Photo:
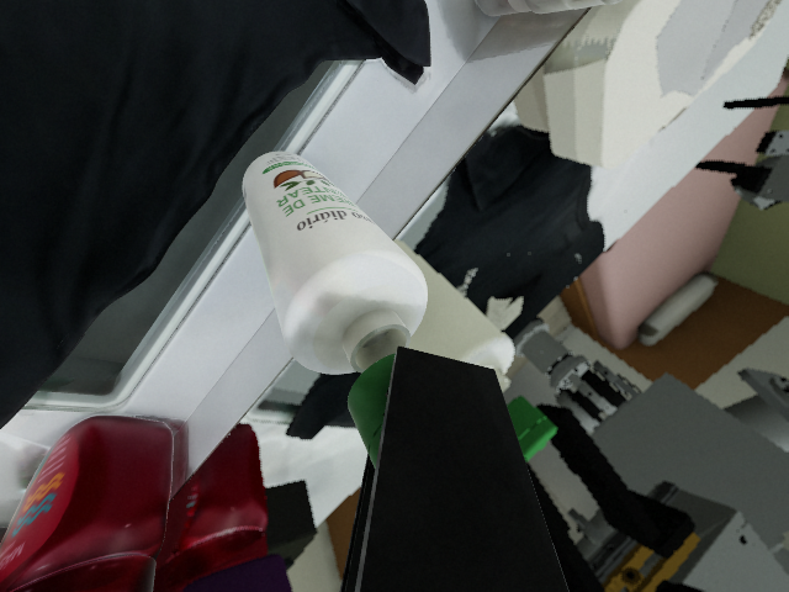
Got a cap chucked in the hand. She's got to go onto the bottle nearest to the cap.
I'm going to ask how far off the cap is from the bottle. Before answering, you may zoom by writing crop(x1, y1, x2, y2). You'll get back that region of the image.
crop(320, 320, 460, 460)
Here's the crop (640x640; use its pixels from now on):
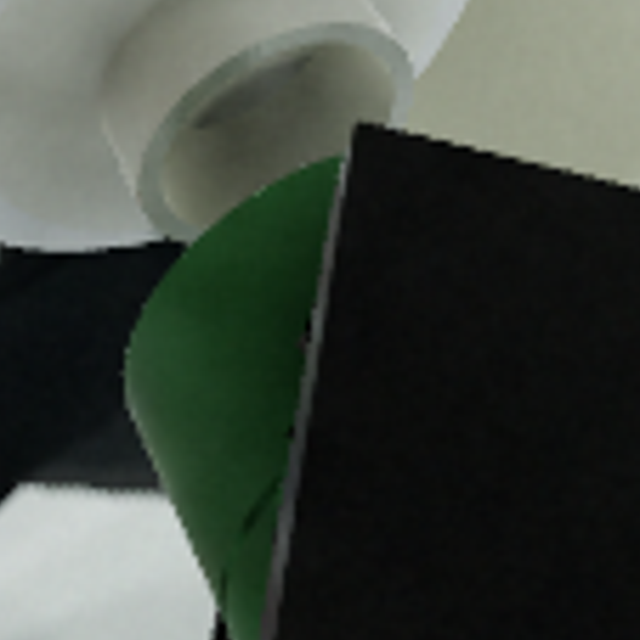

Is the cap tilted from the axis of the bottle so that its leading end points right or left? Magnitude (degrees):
left, 3 deg

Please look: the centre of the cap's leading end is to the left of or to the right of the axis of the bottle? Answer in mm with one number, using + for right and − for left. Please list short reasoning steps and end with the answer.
Leading end at [318, 302], bottle at [283, 140]
Gap along the axis ≈ 14.5 mm
Pushed straight on, it lands at [243, 169]
Its miss has a component of 49.2 px left
Scale that way ≈ 11.85 px/mm
Offset = 49.2 / 11.85 = 4.2 mm
=> -4.2

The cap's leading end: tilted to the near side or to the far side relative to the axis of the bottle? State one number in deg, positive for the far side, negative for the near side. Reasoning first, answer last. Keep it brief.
Leading end at [318, 302]
10 mm back along its center line: [381, 404]
If it were straight, that would be at [379, 411]
The difference has a component of 4.4 px to the near side
At about 6.0 px/mm, that's 4.4 / 6.0 = 0.7 mm
Its tail end leans asin(0.7 / 10) = 4° that way, so its leading end points to the far side
=> 4

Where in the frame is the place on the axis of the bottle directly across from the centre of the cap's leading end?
[362, 270]

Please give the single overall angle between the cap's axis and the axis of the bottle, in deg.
5 deg
